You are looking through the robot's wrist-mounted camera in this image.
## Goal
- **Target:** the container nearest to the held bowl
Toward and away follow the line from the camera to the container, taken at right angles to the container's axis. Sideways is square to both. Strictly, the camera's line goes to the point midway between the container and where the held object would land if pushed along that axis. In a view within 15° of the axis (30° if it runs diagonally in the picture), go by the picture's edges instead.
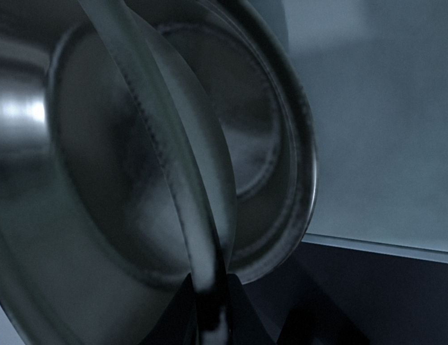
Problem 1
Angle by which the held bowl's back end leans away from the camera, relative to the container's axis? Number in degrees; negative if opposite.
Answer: +4.0
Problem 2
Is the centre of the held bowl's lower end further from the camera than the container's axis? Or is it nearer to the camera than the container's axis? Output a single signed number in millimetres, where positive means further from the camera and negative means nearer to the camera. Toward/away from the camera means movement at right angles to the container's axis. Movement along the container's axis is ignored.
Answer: -23
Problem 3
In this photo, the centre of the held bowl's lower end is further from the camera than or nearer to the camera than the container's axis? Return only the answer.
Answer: Nearer
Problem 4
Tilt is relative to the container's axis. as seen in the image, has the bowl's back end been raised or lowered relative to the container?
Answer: it's been raised.
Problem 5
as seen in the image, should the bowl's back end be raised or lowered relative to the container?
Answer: it should be lowered.
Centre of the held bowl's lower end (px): [128, 165]
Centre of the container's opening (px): [142, 152]
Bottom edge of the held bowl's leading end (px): [182, 281]
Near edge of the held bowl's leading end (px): [213, 113]
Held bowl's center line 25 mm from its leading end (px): [91, 179]
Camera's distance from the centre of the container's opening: 24.5 cm
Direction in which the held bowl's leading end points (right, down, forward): [0.61, -0.31, 0.73]
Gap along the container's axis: 35 mm
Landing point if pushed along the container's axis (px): [164, 144]
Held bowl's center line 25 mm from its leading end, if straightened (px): [97, 185]
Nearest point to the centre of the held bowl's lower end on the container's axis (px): [106, 173]
